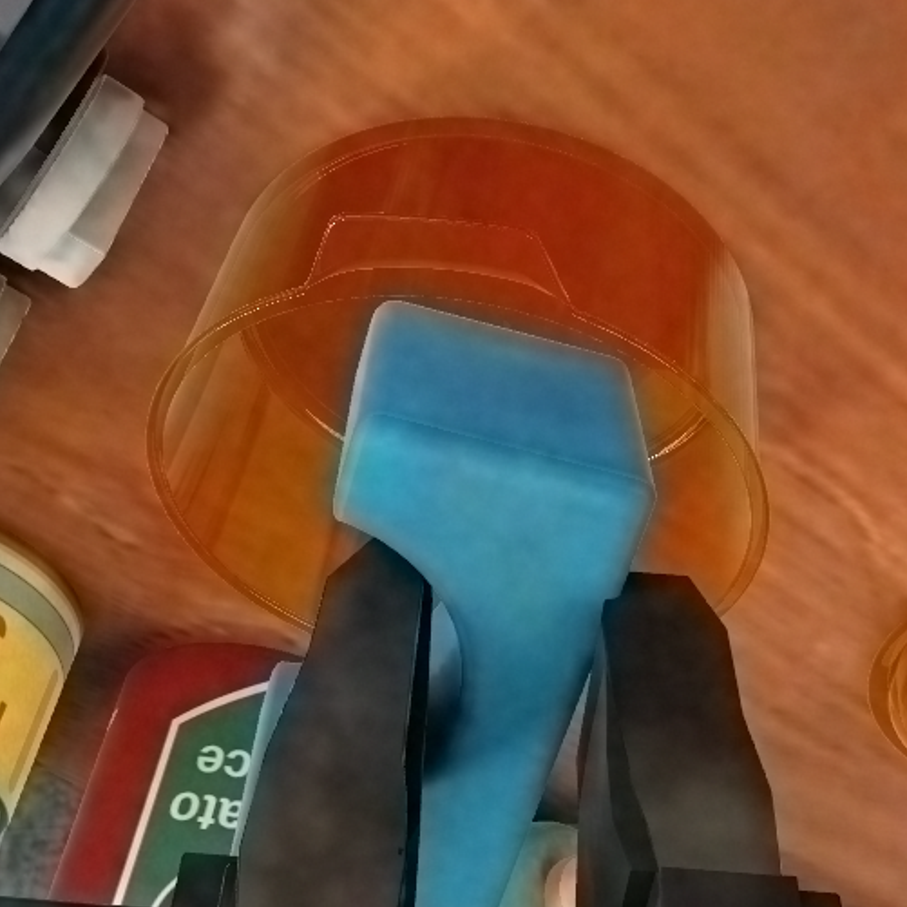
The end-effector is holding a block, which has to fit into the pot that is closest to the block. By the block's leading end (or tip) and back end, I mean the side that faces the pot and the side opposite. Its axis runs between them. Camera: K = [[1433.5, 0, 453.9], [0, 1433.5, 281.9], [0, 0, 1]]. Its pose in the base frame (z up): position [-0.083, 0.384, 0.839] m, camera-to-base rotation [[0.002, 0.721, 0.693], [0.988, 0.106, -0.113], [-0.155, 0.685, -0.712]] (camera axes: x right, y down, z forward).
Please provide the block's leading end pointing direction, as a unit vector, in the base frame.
[0.36, -0.13, -0.92]
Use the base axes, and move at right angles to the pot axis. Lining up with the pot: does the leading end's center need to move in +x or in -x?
+x
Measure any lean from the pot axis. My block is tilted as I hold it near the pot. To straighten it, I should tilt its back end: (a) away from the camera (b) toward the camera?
a
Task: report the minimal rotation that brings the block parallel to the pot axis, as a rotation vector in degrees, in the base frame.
[8, 21, 0]
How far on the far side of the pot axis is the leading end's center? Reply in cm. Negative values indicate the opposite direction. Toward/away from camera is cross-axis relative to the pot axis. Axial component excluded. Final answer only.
-1.53
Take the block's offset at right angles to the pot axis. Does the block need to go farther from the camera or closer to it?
Farther from the camera, by 15.3 mm.
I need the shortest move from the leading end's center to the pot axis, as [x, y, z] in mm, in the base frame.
[15.3, -1.0, 0.0]
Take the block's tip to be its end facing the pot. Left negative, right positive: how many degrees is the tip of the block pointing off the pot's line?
-4.8°
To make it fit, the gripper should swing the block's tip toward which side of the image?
Right
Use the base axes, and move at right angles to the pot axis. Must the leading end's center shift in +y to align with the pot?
no
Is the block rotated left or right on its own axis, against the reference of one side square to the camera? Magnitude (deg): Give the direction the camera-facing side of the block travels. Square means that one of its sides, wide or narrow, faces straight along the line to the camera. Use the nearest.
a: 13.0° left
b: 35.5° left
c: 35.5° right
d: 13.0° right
d
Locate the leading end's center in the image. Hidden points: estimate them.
(435, 550)
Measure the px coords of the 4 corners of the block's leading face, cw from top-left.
(378, 291), (634, 359), (483, 774), (257, 721)
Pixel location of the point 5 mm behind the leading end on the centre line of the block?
(433, 573)
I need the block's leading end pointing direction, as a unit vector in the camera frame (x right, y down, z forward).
[0.01, -0.38, 0.92]
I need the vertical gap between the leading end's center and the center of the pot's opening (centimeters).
1.80 cm
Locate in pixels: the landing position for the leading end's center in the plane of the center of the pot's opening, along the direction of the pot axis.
(457, 441)
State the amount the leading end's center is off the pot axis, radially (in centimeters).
1.53 cm
